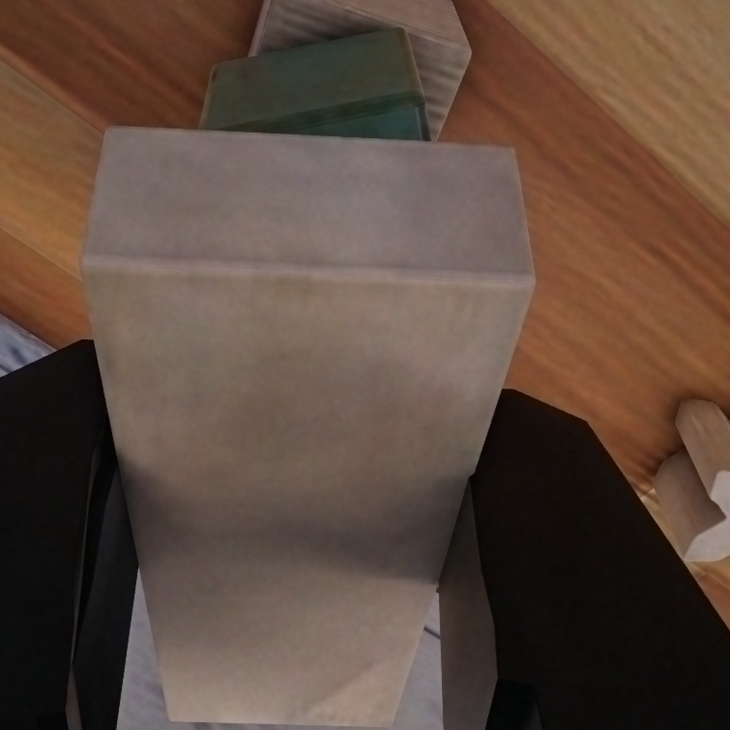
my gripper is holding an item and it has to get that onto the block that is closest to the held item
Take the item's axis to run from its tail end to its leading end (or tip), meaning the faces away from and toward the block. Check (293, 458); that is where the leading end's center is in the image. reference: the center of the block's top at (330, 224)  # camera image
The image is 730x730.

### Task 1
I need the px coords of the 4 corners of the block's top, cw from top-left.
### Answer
(188, 137), (425, 90), (458, 303), (248, 340)

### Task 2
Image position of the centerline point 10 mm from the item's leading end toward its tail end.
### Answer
(290, 543)

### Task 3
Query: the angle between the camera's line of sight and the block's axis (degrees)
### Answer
26 deg

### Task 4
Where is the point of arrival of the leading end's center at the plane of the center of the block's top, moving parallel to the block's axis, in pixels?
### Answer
(297, 291)

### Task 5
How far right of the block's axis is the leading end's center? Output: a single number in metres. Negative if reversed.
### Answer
-0.0043

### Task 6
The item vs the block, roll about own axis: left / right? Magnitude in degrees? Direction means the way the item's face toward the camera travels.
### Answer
right, 15 deg

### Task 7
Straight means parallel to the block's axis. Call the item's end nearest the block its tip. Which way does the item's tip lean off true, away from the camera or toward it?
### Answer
Toward

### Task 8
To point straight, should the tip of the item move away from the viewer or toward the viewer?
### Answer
away

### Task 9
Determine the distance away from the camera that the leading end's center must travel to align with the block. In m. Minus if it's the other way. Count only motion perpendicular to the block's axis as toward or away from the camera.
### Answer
-0.0100

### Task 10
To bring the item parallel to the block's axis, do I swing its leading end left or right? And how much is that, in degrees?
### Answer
left, 1 deg
